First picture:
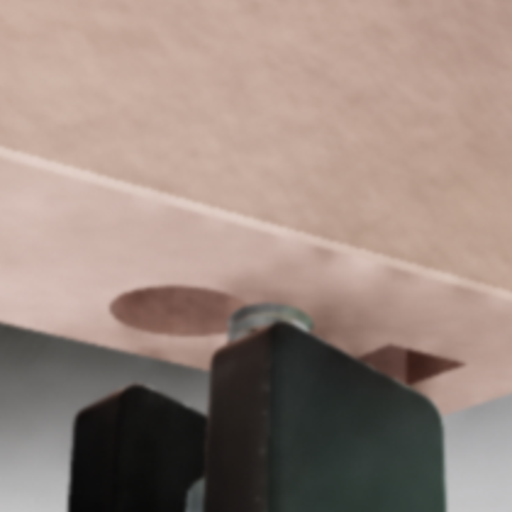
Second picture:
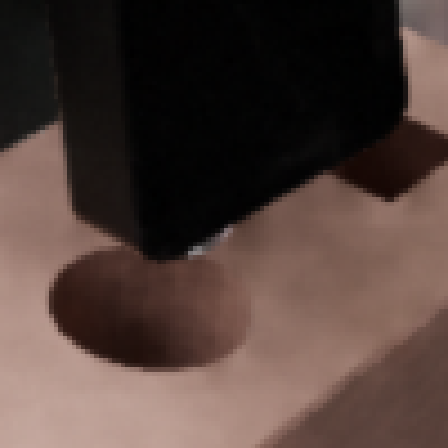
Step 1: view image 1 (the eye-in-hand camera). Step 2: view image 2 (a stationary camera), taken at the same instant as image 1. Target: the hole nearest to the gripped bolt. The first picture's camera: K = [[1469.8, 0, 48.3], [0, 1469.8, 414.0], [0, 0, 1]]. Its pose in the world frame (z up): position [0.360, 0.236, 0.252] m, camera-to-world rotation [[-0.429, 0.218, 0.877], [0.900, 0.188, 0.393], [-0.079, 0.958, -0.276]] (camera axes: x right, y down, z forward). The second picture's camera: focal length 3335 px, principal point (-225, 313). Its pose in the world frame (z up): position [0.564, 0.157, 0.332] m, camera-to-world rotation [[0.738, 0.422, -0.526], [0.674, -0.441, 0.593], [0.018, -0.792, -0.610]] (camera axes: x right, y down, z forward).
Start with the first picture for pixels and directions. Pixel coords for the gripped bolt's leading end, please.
(270, 324)

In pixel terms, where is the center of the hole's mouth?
(181, 312)

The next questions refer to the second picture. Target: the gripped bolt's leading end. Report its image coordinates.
(172, 224)

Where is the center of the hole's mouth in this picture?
(151, 306)

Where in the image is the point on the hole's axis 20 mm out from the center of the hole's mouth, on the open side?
(181, 40)

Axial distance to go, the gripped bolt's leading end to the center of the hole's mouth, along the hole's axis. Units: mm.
0.7 mm

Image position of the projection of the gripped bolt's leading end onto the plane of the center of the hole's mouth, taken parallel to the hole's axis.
(171, 233)

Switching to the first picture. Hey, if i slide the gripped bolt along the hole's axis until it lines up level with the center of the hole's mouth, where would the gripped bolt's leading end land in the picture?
(270, 317)

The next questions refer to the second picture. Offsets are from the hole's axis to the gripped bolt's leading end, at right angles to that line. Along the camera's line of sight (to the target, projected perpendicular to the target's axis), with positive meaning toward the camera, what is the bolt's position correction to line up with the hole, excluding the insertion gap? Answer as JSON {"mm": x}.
{"mm": 8.1}

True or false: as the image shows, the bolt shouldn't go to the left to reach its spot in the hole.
False

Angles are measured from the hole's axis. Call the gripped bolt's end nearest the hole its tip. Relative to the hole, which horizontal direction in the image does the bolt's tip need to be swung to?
Left

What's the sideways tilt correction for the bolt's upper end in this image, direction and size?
Right, 9.6°
